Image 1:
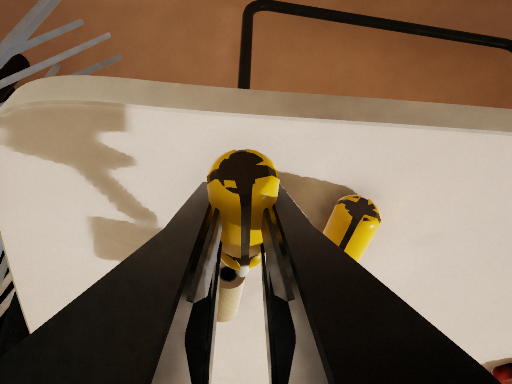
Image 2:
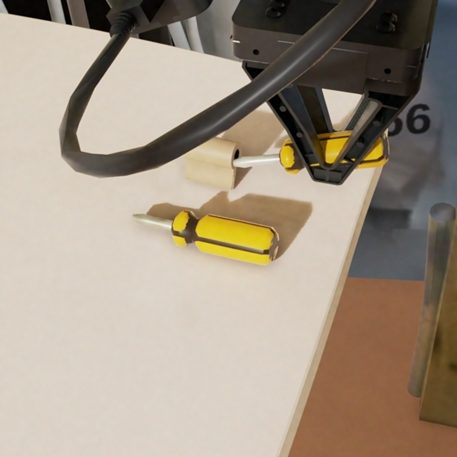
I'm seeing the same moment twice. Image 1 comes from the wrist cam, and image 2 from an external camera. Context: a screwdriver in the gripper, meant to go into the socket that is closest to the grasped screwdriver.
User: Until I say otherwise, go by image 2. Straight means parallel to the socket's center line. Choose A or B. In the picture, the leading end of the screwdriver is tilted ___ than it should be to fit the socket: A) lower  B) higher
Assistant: A
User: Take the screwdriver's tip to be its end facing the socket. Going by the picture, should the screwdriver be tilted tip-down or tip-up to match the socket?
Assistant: tip-up
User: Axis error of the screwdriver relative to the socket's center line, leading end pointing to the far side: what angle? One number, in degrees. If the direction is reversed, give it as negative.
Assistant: 7
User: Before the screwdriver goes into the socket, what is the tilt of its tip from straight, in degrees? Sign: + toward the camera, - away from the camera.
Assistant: -7°
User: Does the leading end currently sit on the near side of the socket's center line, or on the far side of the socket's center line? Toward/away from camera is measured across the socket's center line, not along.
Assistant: near side
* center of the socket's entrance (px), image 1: (227, 273)
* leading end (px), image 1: (242, 273)
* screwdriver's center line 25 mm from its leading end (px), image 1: (242, 250)
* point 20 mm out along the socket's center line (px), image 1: (233, 241)
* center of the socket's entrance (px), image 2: (236, 155)
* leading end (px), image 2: (234, 163)
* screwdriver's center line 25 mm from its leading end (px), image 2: (282, 157)
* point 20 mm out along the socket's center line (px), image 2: (275, 164)
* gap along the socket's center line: 1.2 mm
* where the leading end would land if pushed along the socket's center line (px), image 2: (232, 162)
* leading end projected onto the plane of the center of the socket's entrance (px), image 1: (241, 275)
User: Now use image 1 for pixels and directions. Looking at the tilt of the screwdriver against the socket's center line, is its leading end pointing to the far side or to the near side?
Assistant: far side
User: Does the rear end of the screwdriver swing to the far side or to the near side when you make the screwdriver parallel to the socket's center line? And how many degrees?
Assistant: far side, 18°
